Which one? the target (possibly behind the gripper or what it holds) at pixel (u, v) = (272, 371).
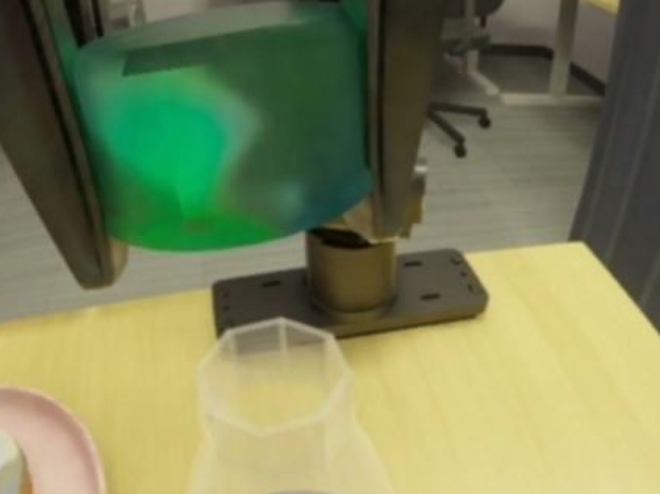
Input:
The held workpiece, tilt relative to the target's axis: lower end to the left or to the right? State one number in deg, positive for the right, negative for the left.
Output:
2

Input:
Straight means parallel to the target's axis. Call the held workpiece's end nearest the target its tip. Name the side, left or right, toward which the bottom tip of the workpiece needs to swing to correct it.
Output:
left

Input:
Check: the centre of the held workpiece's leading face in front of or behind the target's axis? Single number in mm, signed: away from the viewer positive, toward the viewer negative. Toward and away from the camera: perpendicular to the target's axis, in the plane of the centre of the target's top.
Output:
-2

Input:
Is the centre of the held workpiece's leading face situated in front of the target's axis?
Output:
yes

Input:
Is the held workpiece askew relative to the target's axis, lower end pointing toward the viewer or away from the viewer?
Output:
toward

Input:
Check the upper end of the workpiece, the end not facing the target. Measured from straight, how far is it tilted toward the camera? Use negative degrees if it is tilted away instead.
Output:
-6°

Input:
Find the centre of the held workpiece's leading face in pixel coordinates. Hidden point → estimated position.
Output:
[235, 180]

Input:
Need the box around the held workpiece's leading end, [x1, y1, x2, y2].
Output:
[99, 133, 375, 251]

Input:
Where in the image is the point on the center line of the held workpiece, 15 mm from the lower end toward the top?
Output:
[213, 53]

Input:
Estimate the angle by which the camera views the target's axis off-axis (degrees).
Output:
42°

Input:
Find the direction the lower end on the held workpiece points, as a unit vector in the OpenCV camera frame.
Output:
[0.12, 0.76, 0.64]

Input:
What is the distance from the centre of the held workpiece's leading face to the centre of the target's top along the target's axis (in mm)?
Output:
35 mm
